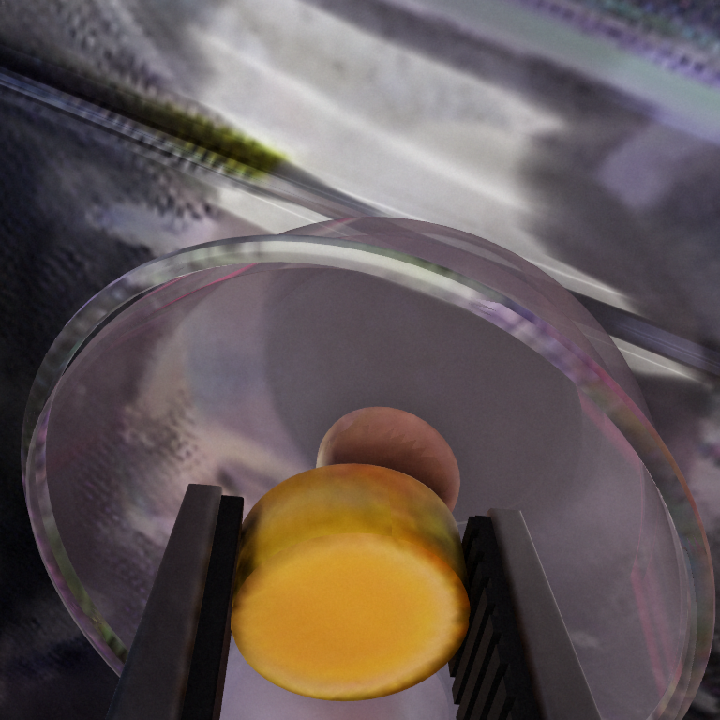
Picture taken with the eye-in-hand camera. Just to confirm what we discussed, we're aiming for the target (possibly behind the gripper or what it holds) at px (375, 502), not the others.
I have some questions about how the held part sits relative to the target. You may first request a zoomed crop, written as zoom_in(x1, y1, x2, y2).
zoom_in(170, 330, 510, 670)
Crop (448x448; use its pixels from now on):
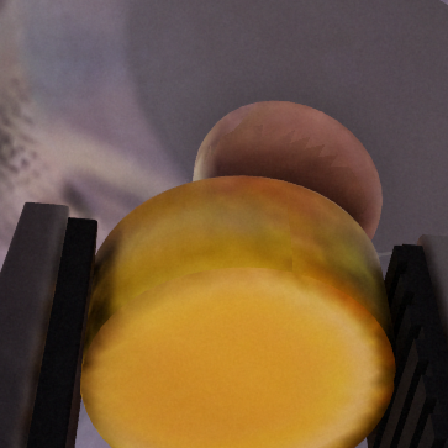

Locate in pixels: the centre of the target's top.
[271, 226]

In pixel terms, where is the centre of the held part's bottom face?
[235, 286]

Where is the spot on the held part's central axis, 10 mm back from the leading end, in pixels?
[235, 354]

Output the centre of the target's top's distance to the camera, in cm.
12.6 cm

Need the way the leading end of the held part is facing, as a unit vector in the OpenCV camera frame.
[-0.02, -0.48, 0.88]

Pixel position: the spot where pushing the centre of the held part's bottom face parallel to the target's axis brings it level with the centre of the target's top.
[266, 222]

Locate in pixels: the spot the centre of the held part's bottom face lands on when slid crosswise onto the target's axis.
[241, 291]

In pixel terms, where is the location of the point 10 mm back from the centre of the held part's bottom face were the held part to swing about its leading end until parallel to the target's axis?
[204, 350]

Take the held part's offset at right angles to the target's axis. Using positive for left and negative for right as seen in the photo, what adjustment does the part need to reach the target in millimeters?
-1 mm

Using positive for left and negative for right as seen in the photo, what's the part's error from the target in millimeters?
+1 mm

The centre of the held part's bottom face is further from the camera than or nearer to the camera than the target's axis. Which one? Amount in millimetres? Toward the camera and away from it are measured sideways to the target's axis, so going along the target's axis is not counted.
0 mm

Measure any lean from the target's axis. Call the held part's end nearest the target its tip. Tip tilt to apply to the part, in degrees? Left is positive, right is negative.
-18°
